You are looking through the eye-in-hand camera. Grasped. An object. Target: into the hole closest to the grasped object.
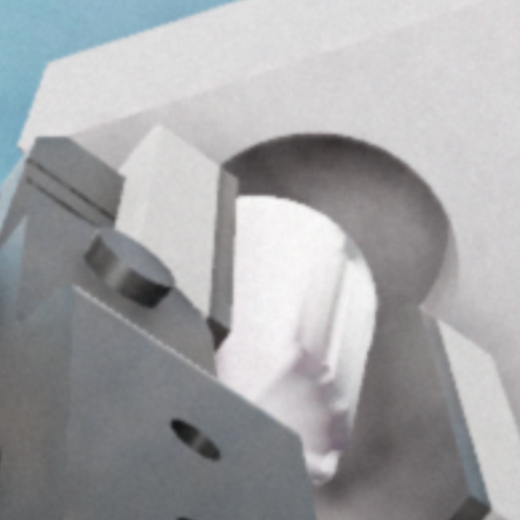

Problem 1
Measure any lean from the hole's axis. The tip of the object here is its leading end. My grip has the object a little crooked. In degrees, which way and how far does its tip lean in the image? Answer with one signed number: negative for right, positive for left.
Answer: -6°

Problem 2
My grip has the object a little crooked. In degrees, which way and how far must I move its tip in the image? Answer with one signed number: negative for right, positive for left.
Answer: 6°

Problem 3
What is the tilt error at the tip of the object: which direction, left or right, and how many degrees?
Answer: Right, 6°

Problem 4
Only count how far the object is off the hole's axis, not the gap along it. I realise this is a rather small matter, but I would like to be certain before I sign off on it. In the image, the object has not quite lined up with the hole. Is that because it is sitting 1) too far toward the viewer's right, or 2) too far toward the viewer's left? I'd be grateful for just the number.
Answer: 2

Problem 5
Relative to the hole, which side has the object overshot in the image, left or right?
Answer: Left

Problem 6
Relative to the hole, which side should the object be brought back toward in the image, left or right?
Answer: Right

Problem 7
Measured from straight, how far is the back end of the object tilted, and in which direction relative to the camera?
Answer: 9°, away from the camera

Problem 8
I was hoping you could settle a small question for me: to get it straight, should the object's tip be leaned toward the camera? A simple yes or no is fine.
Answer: No

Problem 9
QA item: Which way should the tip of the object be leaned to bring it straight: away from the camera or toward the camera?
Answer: The tip should be leaned 9° away from the camera.
